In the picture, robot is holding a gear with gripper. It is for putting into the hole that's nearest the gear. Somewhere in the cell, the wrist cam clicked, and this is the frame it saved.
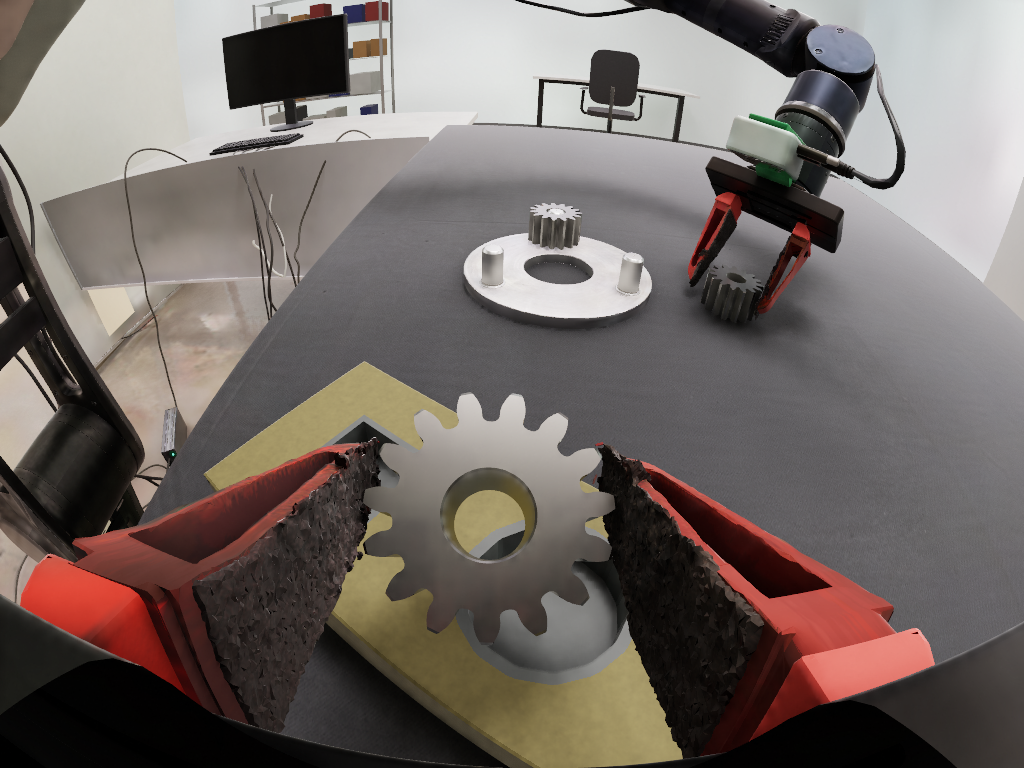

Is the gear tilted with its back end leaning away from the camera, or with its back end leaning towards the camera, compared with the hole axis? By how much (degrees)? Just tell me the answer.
Towards, 29.3°

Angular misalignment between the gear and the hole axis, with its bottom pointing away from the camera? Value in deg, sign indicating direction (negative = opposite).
+29.3

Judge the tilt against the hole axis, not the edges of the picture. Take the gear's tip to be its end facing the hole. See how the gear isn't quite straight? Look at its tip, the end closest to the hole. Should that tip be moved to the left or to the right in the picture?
Right

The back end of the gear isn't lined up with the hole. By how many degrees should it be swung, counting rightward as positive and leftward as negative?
-3.7°

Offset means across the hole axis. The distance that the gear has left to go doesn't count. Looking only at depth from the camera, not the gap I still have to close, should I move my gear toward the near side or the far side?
Toward the far side.

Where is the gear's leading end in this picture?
(489, 524)

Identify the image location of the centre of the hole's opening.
(549, 594)

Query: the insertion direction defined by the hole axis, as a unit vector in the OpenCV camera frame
[-0.04, 0.77, 0.64]

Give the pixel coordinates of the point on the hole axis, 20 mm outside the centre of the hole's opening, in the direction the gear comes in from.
(557, 560)

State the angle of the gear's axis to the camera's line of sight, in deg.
3.7°

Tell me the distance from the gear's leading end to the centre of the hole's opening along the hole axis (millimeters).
36 mm

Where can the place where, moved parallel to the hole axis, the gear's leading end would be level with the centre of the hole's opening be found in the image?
(489, 596)
